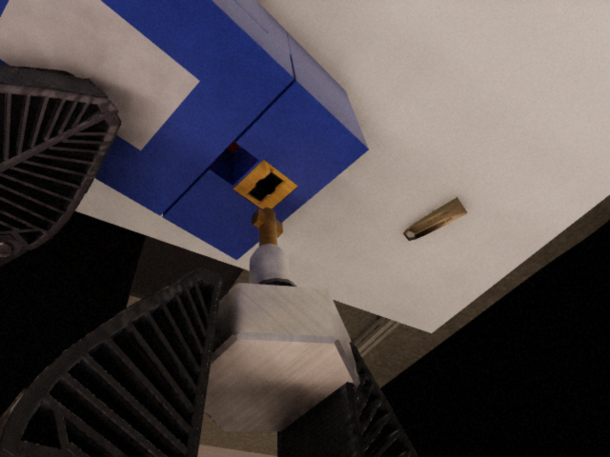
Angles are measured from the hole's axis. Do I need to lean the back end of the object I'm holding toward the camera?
No.
